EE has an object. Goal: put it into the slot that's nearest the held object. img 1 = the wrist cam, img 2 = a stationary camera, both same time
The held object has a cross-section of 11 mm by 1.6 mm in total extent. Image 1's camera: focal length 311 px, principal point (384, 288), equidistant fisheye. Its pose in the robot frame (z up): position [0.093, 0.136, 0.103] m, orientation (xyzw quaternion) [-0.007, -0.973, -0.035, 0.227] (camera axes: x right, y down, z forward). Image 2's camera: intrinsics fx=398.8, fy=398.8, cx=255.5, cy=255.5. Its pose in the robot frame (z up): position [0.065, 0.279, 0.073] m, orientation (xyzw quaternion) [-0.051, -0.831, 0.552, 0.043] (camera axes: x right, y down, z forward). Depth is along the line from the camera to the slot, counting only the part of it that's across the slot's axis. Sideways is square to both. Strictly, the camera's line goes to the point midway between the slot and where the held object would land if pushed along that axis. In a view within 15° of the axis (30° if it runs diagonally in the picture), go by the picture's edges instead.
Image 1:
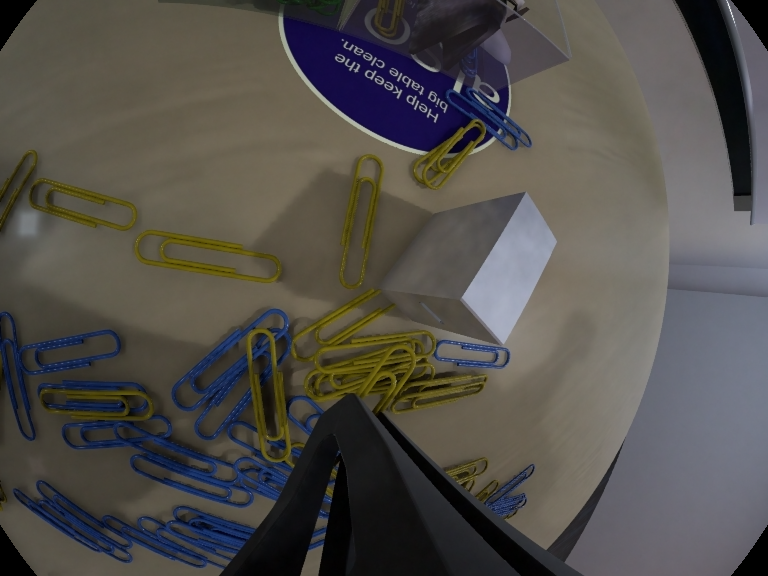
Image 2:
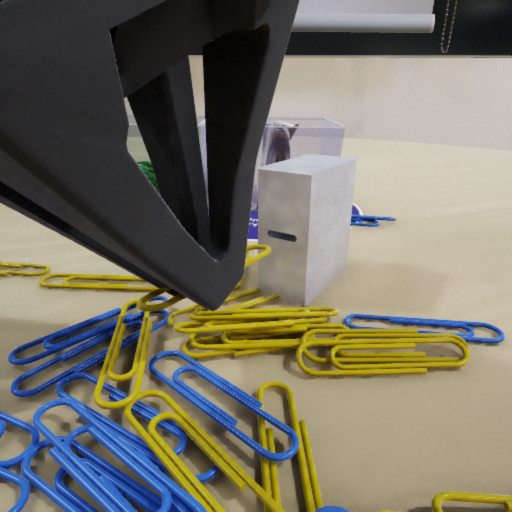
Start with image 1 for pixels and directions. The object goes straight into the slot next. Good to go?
Not yet. Turn the object 7.9° clockwise, as seen from its tail end. Then push it straight in.
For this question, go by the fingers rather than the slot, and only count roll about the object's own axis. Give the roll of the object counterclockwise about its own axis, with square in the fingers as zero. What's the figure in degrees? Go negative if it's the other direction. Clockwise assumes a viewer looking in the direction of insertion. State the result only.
+8.0
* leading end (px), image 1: (410, 347)
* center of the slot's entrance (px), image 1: (432, 313)
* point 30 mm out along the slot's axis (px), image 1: (374, 393)
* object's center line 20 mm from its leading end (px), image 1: (370, 401)
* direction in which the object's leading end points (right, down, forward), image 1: [0.59, -0.77, 0.25]
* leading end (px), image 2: (263, 246)
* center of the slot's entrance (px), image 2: (281, 236)
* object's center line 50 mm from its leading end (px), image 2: (145, 308)
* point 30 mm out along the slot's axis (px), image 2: (230, 264)
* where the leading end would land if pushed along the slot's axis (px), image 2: (282, 235)
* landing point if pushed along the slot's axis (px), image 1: (433, 314)
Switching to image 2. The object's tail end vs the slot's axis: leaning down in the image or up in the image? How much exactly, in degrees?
up, 0.6°
